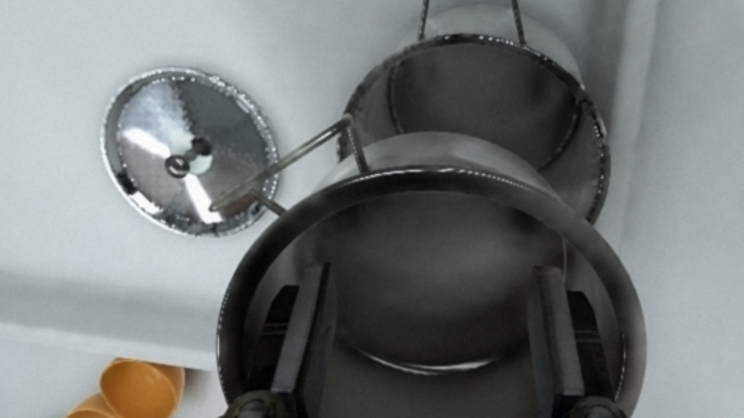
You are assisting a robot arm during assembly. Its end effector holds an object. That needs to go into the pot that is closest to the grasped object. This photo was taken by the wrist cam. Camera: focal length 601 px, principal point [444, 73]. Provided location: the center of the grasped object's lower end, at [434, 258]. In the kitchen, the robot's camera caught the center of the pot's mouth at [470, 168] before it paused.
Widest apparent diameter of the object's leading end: 270 px
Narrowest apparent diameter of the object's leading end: 238 px
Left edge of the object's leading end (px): [300, 235]
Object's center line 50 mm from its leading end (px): [431, 383]
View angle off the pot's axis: 28°
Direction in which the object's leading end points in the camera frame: [0.00, -0.26, 0.96]
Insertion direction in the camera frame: [0.13, -0.32, 0.94]
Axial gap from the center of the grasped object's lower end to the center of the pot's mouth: 33.8 mm
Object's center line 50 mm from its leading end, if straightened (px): [402, 391]
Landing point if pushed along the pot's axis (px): [448, 201]

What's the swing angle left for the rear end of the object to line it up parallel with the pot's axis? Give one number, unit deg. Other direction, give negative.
7

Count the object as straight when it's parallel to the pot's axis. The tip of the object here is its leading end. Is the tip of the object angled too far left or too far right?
Too far left

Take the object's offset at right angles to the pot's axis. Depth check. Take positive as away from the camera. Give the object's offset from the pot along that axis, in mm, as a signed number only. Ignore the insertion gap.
+15.0

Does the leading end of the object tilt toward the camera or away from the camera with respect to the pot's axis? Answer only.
Away

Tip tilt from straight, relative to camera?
5° away from the camera.
